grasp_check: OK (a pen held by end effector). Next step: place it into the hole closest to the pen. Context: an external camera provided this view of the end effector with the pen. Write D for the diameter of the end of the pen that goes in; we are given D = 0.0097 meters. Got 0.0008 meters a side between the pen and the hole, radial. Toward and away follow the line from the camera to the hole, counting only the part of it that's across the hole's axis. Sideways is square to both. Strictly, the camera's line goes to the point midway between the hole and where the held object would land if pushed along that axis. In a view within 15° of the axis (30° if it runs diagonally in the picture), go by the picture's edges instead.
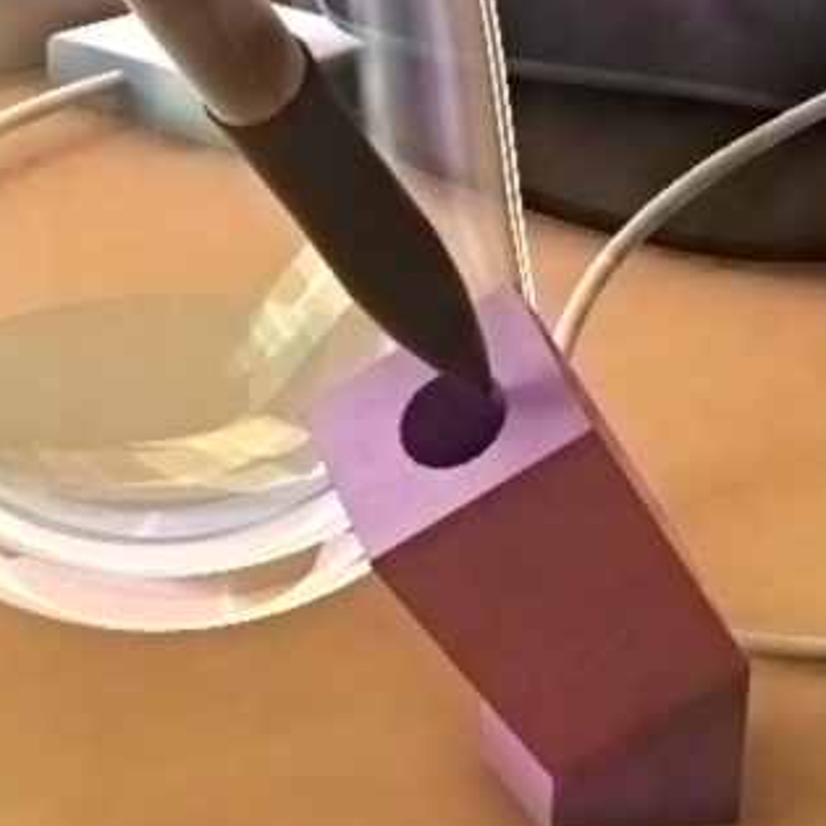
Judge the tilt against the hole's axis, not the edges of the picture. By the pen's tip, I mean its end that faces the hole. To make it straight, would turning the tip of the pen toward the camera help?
Yes
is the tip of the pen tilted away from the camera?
yes
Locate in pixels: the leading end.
x=486, y=389
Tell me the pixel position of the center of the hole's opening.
x=453, y=418
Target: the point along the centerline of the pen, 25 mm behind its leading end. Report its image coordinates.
x=383, y=250
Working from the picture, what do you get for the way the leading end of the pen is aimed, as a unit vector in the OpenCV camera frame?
[0.37, 0.39, 0.84]
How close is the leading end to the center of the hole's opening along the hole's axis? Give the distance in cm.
0.17 cm
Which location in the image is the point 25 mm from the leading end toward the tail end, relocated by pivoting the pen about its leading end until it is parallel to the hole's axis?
x=381, y=240
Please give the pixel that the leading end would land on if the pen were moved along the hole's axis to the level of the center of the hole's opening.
x=493, y=398
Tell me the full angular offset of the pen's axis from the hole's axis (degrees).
3 degrees
